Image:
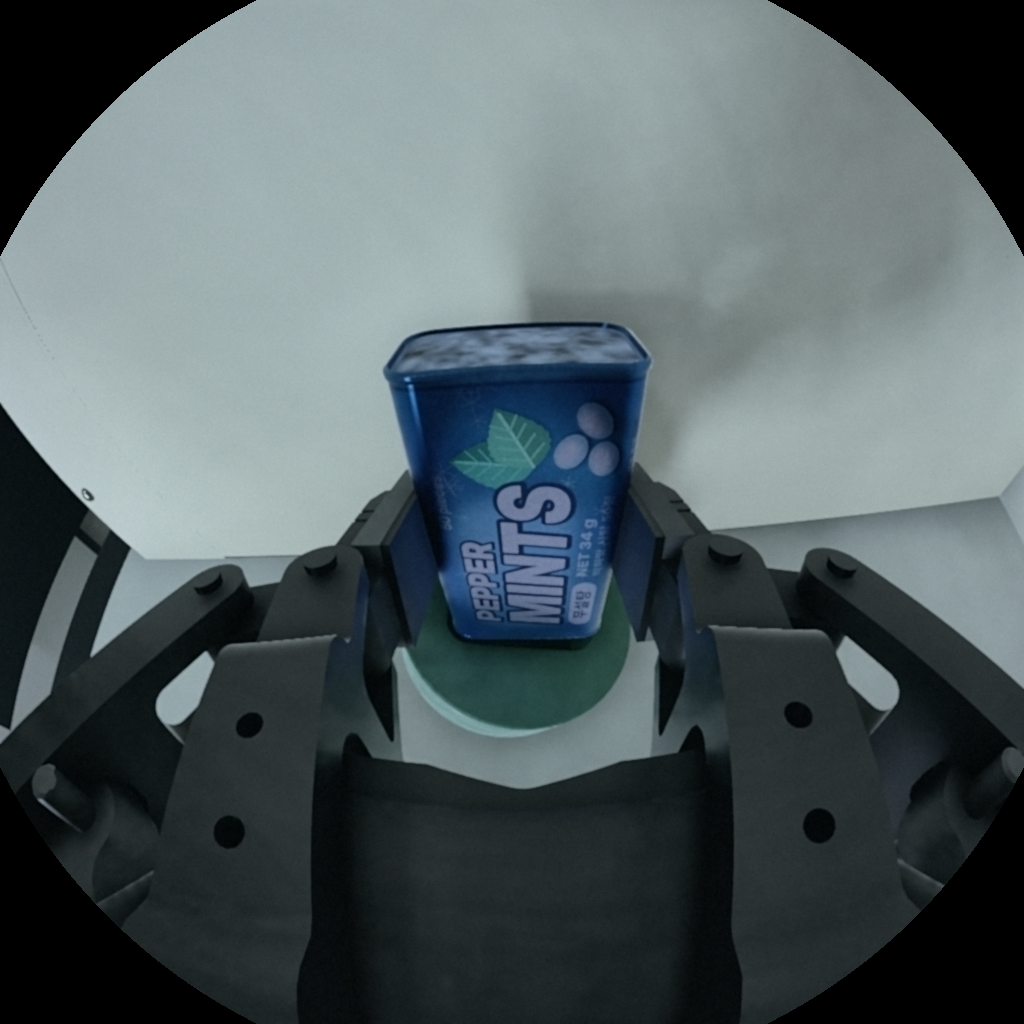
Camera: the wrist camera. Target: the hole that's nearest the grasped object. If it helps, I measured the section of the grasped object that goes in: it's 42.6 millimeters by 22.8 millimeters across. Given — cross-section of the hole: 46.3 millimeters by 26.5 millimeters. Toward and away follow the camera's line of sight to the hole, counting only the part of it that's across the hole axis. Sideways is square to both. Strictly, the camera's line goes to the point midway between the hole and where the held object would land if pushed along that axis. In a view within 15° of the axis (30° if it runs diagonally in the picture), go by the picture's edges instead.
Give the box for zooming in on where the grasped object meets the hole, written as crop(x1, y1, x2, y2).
crop(380, 220, 830, 670)
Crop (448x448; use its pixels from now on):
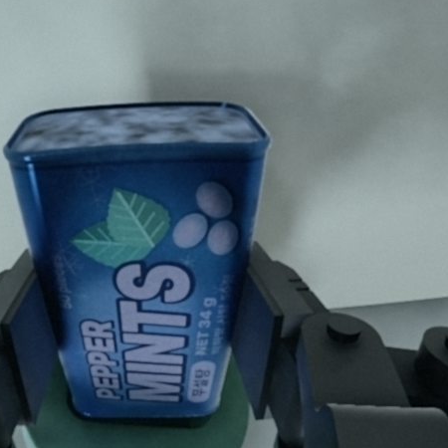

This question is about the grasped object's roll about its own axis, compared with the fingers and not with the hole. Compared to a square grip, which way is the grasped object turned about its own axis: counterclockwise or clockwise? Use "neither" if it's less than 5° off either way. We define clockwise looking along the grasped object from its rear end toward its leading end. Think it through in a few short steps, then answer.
Across its leading end, its midline runs from [74, 383] to [217, 382]
Square in the fingers, that would run from [74, 384] to [216, 381]
So it's rolled about 1° clockwise
=> neither

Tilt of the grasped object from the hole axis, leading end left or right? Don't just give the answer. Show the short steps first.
Leading end at [145, 384]
50 mm back along its center line: [145, 249]
If it were straight, that would be at [210, 280]
The difference has a component of 72.9 px left
At about 5.05 px/mm, that's 72.9 / 5.05 = 14.4 mm
Its rear end leans asin(14.4 / 50) = 17° that way, so its leading end points right
=> right

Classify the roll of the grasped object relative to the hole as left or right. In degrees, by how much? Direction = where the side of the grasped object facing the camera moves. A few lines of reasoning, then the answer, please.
Across its leading end, its midline runs from [74, 383] to [217, 382]
Matched to the hole, that would run from [74, 385] to [216, 381]
So it's rolled about 1° left
=> left, 1°

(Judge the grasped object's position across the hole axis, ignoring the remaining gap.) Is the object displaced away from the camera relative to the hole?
No

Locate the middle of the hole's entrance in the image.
[141, 386]

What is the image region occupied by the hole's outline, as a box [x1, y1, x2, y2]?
[64, 340, 213, 429]

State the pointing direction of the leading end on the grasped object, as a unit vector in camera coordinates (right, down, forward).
[0.03, 0.72, 0.69]

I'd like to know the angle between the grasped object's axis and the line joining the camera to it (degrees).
32°

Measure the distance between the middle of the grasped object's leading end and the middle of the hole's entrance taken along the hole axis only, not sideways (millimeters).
6.8 mm

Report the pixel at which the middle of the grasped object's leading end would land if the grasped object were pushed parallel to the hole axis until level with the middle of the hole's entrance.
[140, 392]
